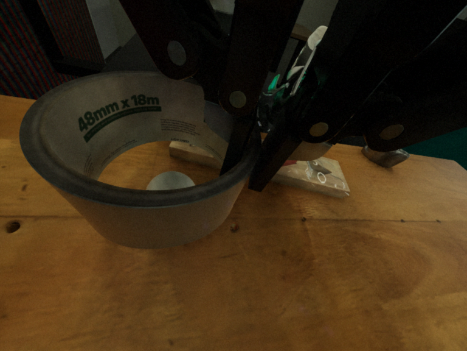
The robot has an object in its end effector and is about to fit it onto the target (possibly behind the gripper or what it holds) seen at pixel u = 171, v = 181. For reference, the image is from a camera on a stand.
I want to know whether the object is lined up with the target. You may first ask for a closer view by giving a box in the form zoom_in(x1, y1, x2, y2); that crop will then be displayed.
zoom_in(40, 60, 260, 280)
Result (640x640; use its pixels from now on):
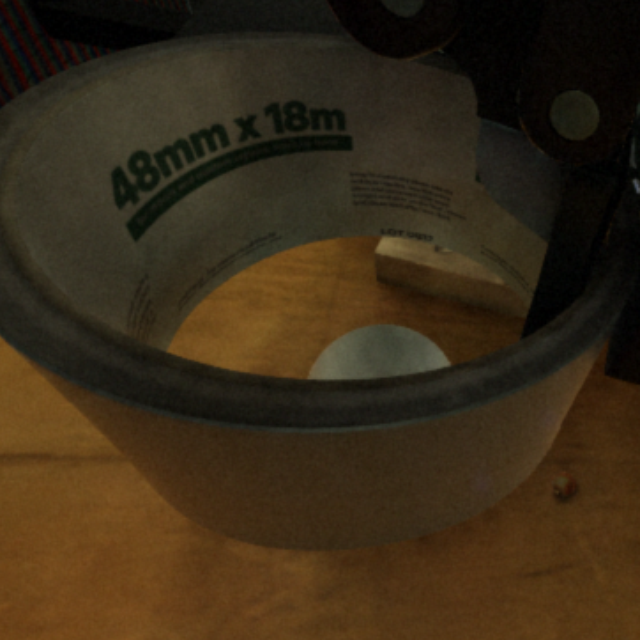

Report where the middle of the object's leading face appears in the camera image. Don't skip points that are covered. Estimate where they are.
(375, 347)

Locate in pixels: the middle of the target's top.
(381, 355)

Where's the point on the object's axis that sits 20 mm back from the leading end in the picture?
(370, 287)

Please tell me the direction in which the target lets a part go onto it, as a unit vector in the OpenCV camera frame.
[-0.24, 0.61, 0.75]

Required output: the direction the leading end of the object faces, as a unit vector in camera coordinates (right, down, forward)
[-0.24, 0.61, 0.75]

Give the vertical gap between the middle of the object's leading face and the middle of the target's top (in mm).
9.5

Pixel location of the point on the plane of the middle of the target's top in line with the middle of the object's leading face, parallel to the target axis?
(377, 370)

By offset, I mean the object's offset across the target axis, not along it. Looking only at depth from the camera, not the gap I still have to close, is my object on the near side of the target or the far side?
It's on the near side.

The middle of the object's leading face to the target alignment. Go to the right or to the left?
Right

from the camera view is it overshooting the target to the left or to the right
to the left
